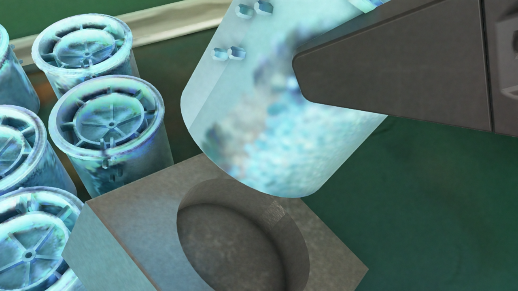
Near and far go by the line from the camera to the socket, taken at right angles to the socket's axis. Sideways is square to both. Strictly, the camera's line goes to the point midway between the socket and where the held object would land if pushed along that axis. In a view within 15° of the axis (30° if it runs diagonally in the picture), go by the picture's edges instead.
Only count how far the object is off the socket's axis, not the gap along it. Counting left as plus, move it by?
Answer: -18.8 mm
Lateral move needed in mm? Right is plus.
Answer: 18.8 mm
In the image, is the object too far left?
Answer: Yes
